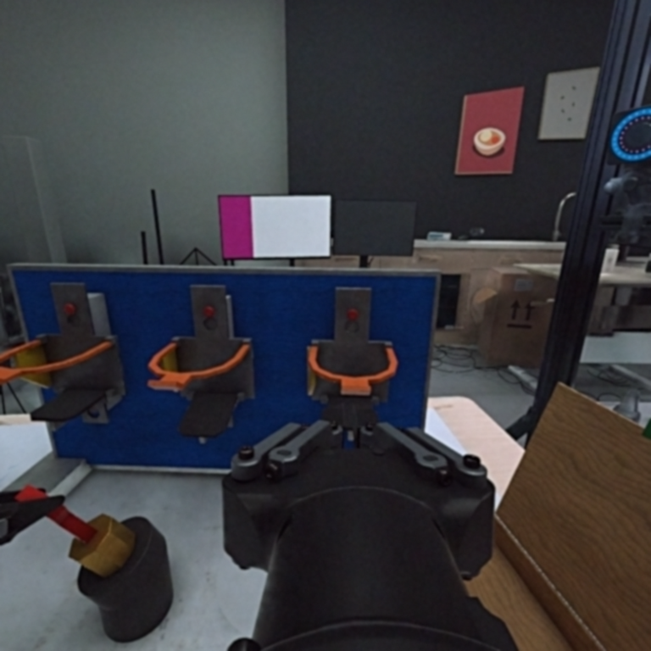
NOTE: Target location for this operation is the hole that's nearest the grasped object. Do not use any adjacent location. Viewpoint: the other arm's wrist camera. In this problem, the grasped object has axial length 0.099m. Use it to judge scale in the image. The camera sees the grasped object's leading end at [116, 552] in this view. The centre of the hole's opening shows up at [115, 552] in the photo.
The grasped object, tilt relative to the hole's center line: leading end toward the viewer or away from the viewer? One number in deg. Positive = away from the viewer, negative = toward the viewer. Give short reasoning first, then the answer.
If it were straight, the grasped object would be seen about 51° from end-on
It's seen about 51° from end-on
Its tail end leans 51 - 51 = 0°
Final answer: 0
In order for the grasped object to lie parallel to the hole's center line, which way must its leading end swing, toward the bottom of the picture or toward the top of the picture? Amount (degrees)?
5° down
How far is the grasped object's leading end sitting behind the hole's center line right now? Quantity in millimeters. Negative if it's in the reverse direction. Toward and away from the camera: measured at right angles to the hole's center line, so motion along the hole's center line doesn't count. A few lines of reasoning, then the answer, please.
Leading end at [116, 552], hole at [115, 552]
Gap along the axis ≈ 1.8 mm
Pushed straight in, it lands at [117, 554]
Its miss has a component of 2.7 px toward the viewer
Scale that way ≈ 0.75 px/mm
Offset = 2.7 / 0.75 = 3.6 mm
Final answer: -3.6
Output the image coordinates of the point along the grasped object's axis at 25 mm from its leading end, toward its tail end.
[95, 539]
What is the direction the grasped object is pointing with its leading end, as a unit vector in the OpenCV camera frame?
[0.33, 0.78, 0.53]
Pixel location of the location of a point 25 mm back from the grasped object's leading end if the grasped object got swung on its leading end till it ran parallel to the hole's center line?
[97, 536]
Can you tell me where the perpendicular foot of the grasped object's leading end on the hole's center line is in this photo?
[114, 551]
